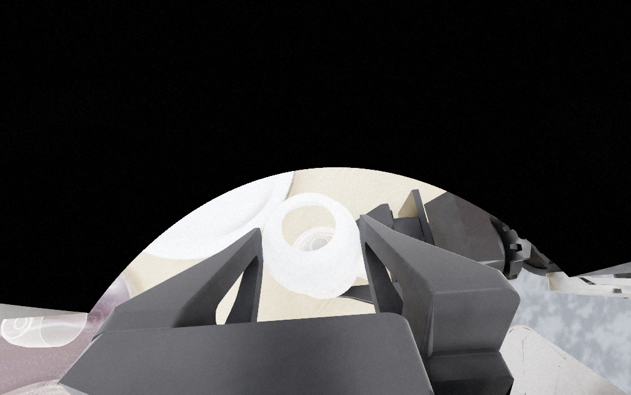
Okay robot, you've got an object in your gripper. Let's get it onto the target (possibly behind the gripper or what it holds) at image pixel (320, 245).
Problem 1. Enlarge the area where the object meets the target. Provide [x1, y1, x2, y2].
[200, 160, 370, 330]
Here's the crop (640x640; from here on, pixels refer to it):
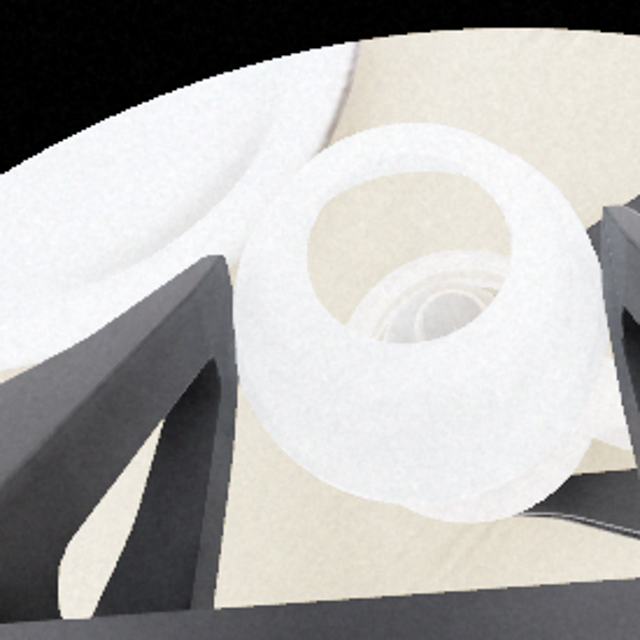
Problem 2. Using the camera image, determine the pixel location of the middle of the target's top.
x=453, y=321
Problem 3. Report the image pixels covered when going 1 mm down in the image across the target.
6.3
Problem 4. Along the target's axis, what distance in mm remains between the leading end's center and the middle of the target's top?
Hard to tell when looking along the axis: roughly 5 to 23 mm. A side view would settle it.
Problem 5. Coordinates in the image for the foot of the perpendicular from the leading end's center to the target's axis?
x=453, y=295
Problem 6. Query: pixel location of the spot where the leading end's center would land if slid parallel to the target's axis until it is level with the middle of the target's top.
x=423, y=339
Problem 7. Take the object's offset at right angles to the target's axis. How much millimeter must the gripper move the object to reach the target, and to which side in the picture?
4.7 mm to the right
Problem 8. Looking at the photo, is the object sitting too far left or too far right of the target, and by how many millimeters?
Too far left, 4.7 mm
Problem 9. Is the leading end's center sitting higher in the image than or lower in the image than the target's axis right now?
lower
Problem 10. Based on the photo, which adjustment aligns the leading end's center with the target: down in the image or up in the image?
up
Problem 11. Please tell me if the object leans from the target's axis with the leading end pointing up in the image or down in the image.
down
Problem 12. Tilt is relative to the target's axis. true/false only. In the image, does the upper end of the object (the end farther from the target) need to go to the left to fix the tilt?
false
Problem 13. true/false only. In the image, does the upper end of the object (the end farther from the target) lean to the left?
true
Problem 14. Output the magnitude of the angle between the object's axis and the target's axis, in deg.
8.5°
